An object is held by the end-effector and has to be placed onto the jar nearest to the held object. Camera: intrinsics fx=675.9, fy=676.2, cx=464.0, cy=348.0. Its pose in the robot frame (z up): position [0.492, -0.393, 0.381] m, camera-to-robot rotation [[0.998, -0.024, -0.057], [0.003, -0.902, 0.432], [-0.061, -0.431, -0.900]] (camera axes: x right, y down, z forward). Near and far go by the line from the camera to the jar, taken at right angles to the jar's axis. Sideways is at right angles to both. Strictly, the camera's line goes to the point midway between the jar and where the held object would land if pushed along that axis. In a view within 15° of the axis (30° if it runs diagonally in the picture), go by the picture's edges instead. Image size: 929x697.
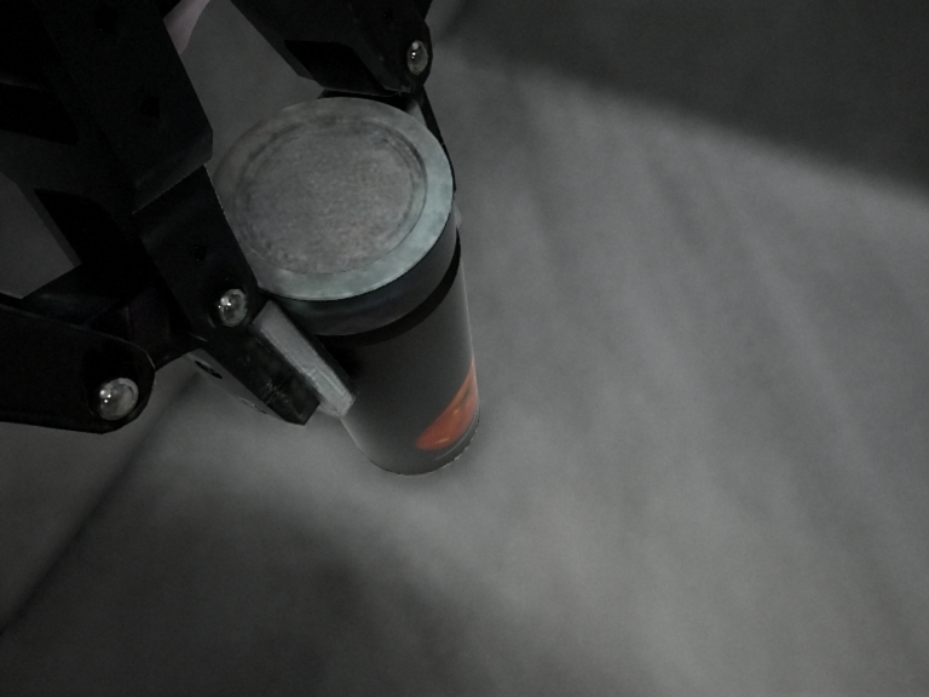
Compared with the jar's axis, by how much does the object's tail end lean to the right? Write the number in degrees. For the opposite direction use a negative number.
1
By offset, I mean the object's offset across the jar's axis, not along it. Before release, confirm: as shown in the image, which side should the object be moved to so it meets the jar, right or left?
Right
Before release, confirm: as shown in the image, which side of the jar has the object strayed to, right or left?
Left
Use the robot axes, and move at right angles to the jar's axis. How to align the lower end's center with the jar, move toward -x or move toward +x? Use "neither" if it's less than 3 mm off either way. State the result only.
neither
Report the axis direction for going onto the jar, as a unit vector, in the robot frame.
[0.00, 0.00, -1.00]
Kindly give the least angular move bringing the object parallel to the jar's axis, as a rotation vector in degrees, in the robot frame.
[-1, -2, 0]
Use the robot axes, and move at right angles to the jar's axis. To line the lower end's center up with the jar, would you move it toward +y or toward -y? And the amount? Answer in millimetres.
1.7 mm +y
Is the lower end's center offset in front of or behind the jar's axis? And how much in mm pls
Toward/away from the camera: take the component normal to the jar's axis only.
1.5 mm in front
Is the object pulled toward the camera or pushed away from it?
pulled
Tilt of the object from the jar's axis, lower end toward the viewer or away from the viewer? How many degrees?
1° away
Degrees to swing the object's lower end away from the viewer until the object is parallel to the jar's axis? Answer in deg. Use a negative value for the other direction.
-1
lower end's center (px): (344, 234)
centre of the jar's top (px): (356, 253)
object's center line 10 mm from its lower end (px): (332, 200)
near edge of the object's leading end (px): (378, 327)
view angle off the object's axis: 36°
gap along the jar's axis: 8.7 mm
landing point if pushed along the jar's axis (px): (354, 260)
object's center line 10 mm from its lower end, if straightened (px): (330, 199)
